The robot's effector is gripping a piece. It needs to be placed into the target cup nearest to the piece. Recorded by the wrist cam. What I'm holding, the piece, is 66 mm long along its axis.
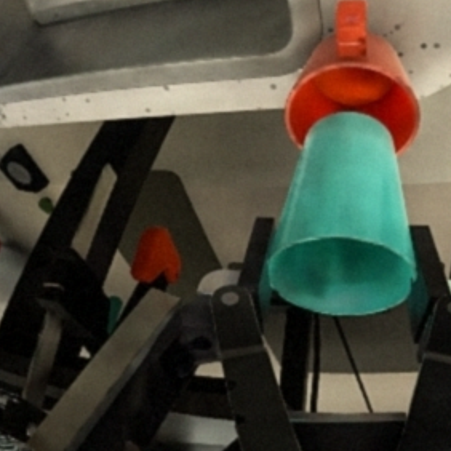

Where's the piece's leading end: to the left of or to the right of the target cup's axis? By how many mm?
Left, 0.6 mm
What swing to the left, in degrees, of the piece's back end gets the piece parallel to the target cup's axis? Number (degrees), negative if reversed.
0
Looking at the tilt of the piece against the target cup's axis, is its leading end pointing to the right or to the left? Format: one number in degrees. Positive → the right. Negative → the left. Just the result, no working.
0
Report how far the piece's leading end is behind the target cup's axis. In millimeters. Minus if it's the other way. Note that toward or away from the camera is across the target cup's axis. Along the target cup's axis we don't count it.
4.9
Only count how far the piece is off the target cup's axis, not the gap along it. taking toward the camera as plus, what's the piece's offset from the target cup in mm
-4.9 mm
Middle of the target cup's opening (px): (352, 121)
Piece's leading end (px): (349, 145)
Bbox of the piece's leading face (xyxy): [305, 110, 393, 176]
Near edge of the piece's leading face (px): (351, 110)
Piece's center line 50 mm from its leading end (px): (343, 243)
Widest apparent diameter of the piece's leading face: 88 px
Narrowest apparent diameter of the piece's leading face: 66 px
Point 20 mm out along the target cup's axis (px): (350, 152)
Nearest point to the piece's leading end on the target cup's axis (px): (351, 136)
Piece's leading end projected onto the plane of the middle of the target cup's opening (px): (350, 129)
